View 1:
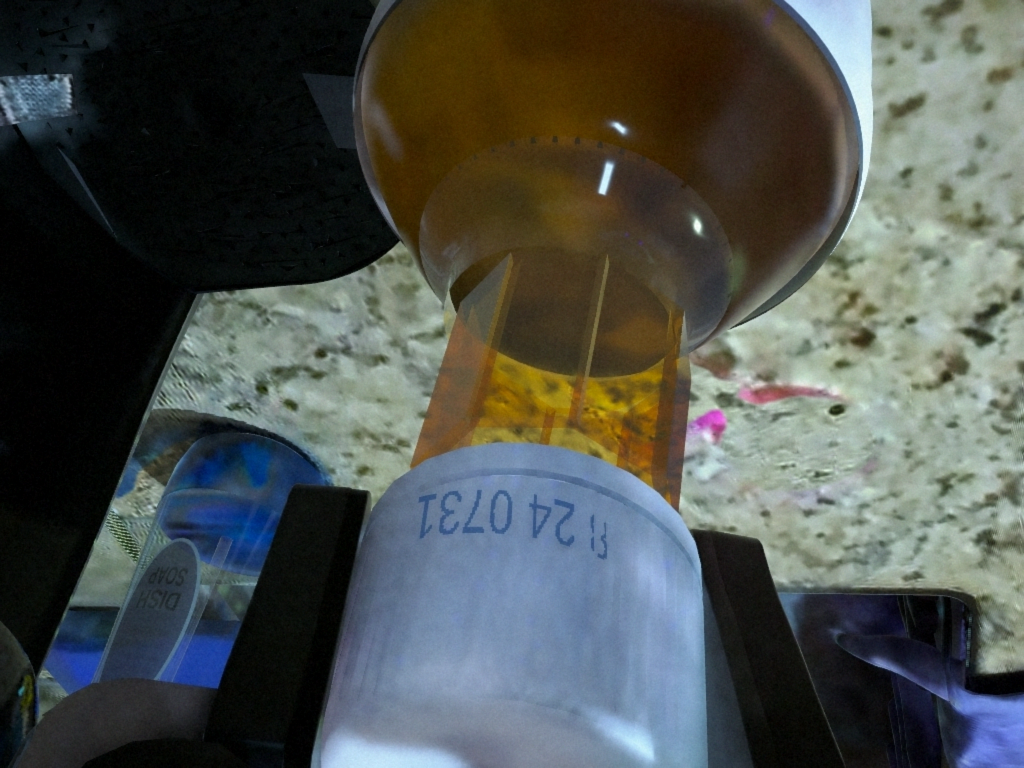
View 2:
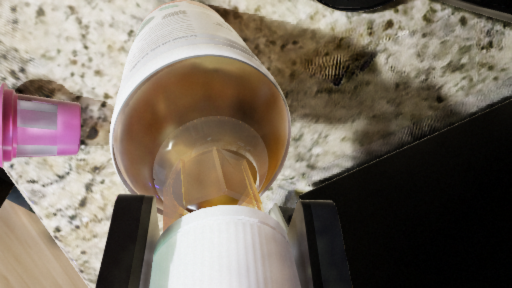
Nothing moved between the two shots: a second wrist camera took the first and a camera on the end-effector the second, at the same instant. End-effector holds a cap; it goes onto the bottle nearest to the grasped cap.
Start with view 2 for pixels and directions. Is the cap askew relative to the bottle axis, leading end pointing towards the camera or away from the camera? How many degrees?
towards, 8°
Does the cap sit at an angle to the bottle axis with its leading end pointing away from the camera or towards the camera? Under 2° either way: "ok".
towards
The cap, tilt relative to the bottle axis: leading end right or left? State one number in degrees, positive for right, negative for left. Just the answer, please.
5
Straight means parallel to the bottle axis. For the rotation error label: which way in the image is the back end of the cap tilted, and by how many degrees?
Left, 5°
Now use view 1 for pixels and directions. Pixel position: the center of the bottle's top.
(543, 503)
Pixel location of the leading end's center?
(529, 569)
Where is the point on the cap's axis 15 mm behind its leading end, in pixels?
(511, 711)
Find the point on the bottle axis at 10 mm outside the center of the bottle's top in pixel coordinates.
(524, 593)
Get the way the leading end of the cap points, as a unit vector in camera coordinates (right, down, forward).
[0.11, -0.62, 0.78]
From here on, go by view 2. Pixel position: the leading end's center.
(222, 256)
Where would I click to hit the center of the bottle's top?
(218, 235)
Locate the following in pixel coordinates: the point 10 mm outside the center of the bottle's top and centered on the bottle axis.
(224, 264)
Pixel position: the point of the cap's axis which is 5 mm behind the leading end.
(224, 274)
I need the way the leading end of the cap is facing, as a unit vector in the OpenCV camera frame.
[-0.14, -0.56, 0.82]
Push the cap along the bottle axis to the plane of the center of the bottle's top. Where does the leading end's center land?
(218, 235)
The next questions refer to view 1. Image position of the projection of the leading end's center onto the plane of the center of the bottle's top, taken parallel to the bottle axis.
(543, 504)
